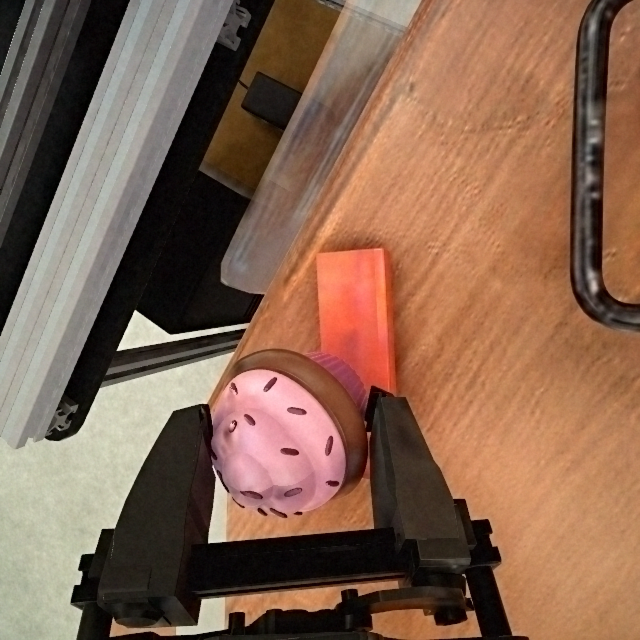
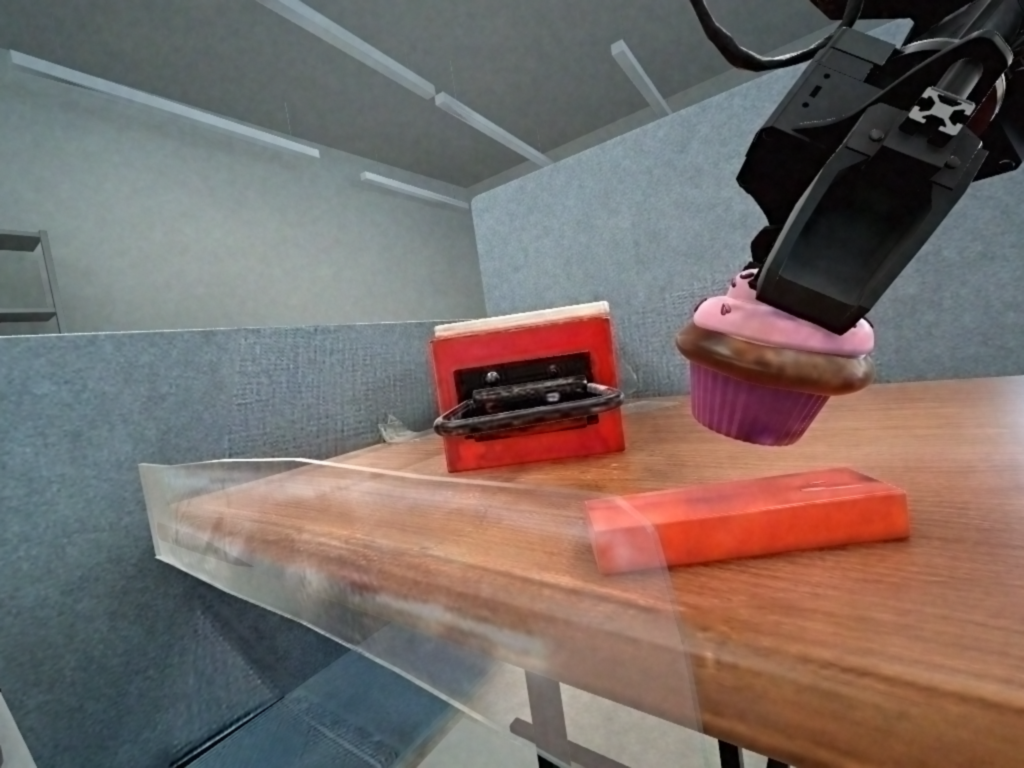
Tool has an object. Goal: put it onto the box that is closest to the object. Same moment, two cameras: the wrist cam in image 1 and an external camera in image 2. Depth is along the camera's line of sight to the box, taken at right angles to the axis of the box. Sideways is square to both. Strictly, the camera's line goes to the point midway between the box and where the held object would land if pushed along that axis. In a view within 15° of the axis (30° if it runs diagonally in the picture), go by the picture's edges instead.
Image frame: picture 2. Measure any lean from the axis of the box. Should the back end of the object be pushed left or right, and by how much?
Left, 18.9°

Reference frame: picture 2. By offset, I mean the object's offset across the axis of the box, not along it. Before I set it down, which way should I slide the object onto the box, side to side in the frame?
Left

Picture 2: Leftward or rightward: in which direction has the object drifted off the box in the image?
Rightward

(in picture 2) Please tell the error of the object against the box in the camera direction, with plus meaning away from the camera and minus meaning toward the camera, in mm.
-2.0 mm

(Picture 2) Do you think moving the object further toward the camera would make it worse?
Yes

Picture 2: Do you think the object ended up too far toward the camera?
Yes

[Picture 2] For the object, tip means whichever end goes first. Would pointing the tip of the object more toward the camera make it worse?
No
